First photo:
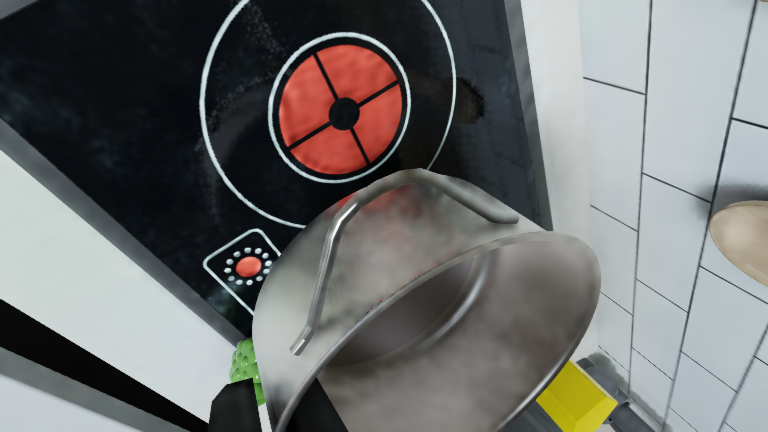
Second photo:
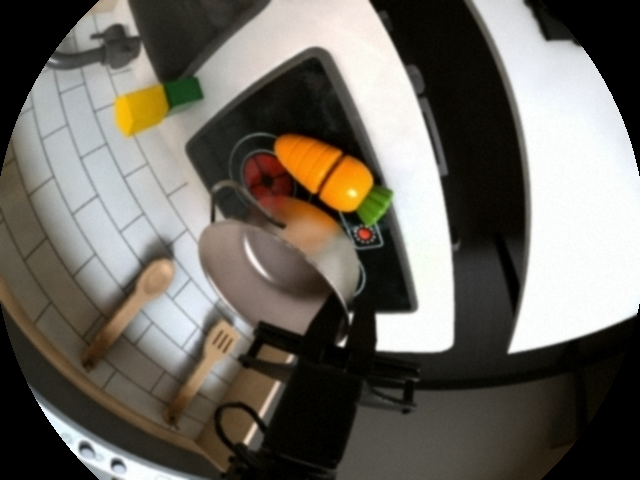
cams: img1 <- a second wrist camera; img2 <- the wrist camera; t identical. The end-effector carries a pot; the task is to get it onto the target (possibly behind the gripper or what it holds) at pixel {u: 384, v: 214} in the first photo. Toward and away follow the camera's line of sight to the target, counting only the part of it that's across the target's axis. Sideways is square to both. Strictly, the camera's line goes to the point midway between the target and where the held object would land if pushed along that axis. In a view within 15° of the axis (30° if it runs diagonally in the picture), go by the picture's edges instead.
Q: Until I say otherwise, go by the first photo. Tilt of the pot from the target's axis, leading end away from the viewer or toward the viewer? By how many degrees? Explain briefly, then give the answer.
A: Leading end at (384,285)
50 mm back along its center line: (454,384)
If it were straight, that would be at (452,379)
The difference has a component of 5.0 px away from the viewer
At about 1.54 px/mm, that's 5.0 / 1.54 = 3.2 mm
Its rear end leans asin(3.2 / 50) = 4° that way, so its leading end points toward the viewer
Answer: toward, 4 degrees
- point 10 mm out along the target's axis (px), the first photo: (393,224)
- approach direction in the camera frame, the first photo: [-0.44, -0.48, 0.76]
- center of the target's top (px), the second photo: (297,228)
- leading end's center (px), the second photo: (297,254)
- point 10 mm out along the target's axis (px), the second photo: (293,234)
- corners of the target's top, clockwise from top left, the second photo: (187,149), (316,53), (412,310), (292,308)
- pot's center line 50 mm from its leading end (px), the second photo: (264,296)
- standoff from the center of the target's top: 40.2 mm
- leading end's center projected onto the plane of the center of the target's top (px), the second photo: (315,226)
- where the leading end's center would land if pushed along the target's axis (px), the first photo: (347,235)
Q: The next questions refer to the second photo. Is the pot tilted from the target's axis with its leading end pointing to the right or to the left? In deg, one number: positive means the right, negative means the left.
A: +3
